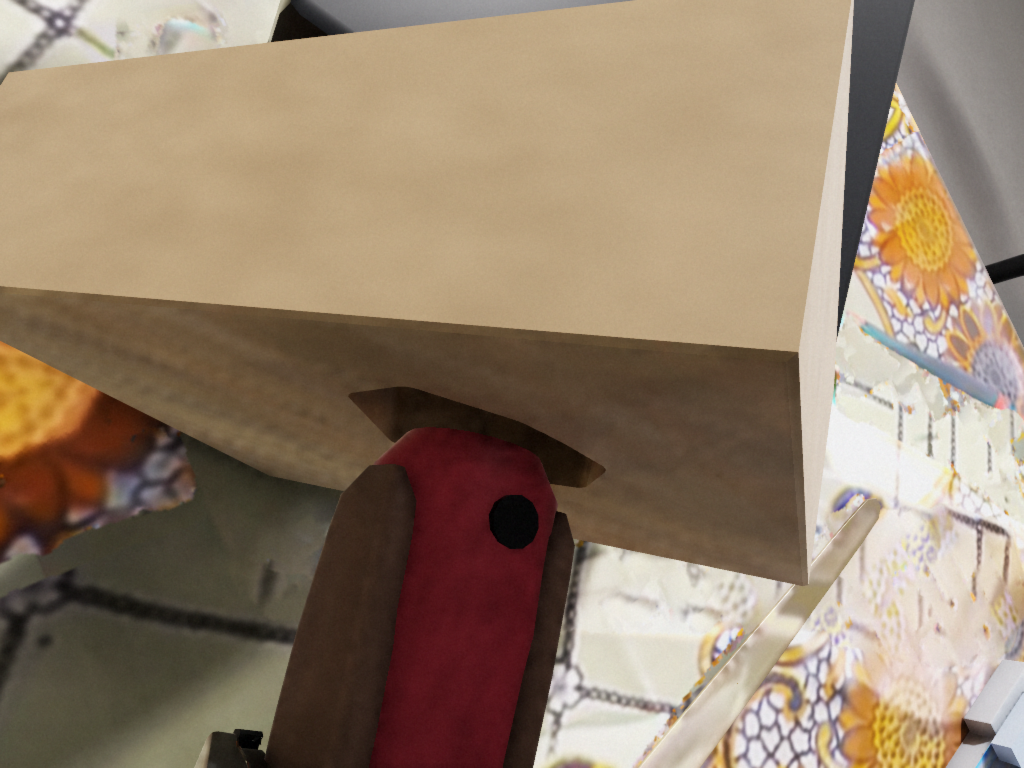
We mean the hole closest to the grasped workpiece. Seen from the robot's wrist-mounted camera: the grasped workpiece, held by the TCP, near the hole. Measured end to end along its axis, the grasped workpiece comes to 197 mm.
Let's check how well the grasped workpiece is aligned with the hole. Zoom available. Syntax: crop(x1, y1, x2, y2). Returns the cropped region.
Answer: crop(200, 220, 690, 710)
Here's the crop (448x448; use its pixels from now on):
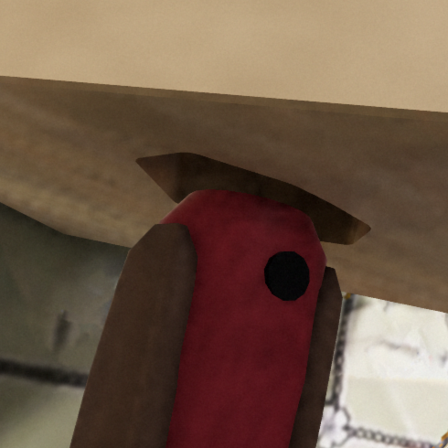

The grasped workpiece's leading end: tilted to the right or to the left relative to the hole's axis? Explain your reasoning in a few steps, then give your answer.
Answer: Leading end at (251, 204)
20 mm back along its center line: (219, 348)
If it were straight, that would be at (209, 345)
The difference has a component of 10.3 px to the right
At about 7.58 px/mm, that's 10.3 / 7.58 = 1.4 mm
Its rear end leans asin(1.4 / 20) = 4° that way, so its leading end points to the left
Final answer: left

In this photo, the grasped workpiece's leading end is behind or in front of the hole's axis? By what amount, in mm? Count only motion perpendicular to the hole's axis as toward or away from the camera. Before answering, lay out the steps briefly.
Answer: Leading end at (251, 204), hole at (250, 203)
Gap along the axis ≈ 1.2 mm
Pushed straight in, it lands at (254, 196)
Its miss has a component of 7.6 px toward the viewer
Scale that way ≈ 1.77 px/mm
Offset = 7.6 / 1.77 = 4.3 mm
Final answer: 4.3 mm in front
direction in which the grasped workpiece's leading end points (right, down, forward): [0.20, -0.92, 0.33]
